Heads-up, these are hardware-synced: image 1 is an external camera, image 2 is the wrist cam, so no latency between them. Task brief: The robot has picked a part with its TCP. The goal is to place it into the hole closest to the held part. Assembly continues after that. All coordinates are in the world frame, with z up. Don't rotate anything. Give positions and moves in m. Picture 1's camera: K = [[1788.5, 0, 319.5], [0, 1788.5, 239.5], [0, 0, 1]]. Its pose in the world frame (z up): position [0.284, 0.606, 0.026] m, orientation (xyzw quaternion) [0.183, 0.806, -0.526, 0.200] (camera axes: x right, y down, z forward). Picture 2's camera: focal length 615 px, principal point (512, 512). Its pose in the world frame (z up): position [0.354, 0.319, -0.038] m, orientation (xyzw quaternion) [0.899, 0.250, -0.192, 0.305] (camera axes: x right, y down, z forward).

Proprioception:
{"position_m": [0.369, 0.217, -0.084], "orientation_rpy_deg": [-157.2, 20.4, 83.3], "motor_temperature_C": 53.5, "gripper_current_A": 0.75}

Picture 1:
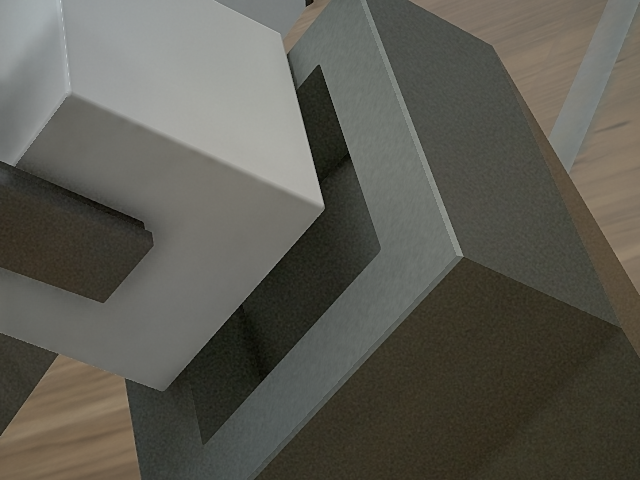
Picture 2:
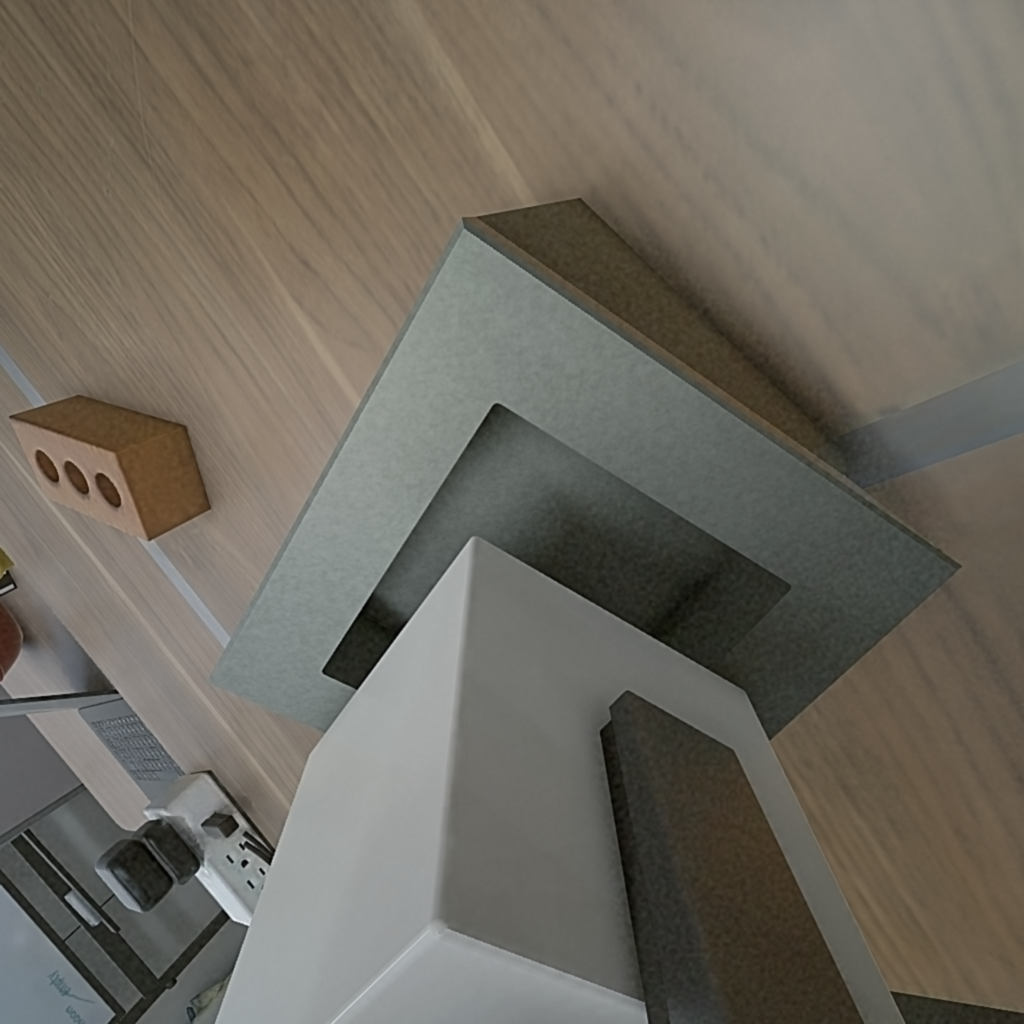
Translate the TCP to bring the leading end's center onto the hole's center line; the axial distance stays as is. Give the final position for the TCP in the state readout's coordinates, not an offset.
[0.364, 0.239, -0.089]
